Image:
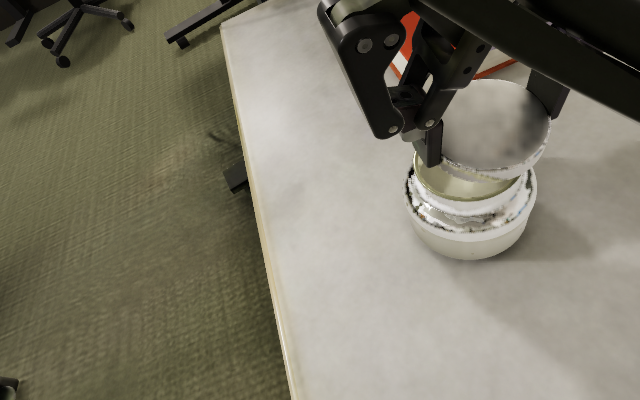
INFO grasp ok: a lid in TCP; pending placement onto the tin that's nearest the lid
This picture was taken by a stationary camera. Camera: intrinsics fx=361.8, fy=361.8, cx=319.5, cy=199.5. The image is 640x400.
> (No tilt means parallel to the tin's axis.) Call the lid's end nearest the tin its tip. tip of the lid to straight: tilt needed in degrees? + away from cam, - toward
-5°
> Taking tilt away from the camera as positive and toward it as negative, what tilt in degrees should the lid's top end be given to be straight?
+5°
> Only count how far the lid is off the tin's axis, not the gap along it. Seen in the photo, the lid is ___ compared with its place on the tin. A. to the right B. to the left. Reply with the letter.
A
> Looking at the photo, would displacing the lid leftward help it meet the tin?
Yes
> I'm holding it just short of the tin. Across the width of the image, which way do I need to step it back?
To the left.
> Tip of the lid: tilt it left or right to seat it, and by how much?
Right by 4°
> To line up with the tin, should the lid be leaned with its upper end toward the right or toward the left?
Its upper end should be leaned toward the left.
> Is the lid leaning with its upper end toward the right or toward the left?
Its upper end is leaning toward the right.
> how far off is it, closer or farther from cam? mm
farther, 10.7 mm
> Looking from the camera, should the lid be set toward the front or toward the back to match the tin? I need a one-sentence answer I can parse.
It should be set toward the front.
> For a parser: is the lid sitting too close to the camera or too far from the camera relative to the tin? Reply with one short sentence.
It is too far from the camera.
